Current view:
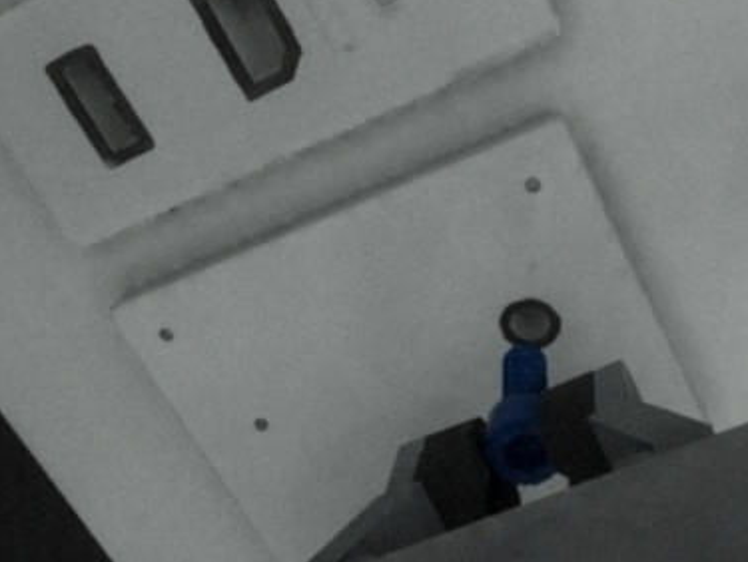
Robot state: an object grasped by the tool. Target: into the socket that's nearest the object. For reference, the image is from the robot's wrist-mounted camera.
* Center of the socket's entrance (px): [529, 324]
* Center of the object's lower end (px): [524, 361]
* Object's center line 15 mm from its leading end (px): [524, 406]
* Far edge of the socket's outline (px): [528, 342]
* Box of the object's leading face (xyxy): [502, 342, 546, 380]
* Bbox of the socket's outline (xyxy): [509, 306, 550, 342]
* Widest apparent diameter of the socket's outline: 41 px
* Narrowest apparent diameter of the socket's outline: 36 px
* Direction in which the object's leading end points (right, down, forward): [0.05, -0.34, 0.94]
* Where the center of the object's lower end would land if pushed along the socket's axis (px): [530, 304]
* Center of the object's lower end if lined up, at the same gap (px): [524, 383]

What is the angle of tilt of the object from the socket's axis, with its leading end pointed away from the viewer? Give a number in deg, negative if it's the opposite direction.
2

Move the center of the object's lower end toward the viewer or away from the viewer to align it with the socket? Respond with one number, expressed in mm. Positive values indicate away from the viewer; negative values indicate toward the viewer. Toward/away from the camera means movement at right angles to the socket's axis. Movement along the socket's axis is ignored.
4.9

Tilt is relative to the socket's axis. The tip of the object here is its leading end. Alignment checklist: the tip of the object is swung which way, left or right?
left
